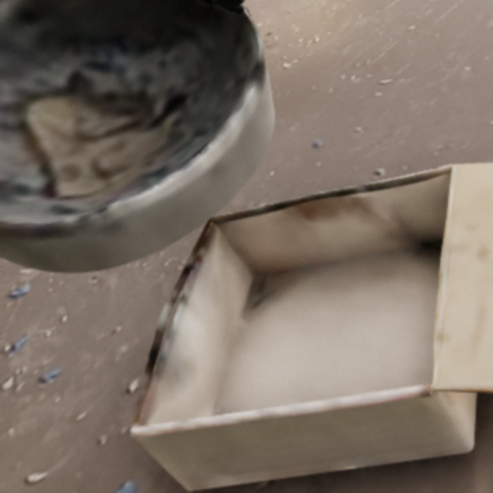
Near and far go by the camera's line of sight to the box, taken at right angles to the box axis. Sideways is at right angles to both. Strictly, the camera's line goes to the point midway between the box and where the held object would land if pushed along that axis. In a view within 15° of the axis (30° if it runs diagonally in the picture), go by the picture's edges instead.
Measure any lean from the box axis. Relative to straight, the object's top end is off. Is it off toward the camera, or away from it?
toward
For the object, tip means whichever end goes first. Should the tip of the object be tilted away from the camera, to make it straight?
No
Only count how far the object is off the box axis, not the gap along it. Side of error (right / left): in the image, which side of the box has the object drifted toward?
Left
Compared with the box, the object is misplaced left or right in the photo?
Left
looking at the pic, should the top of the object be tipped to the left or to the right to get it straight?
left
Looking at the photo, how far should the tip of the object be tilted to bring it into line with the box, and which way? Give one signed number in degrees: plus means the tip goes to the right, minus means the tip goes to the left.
3.9°
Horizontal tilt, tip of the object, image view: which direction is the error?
Left
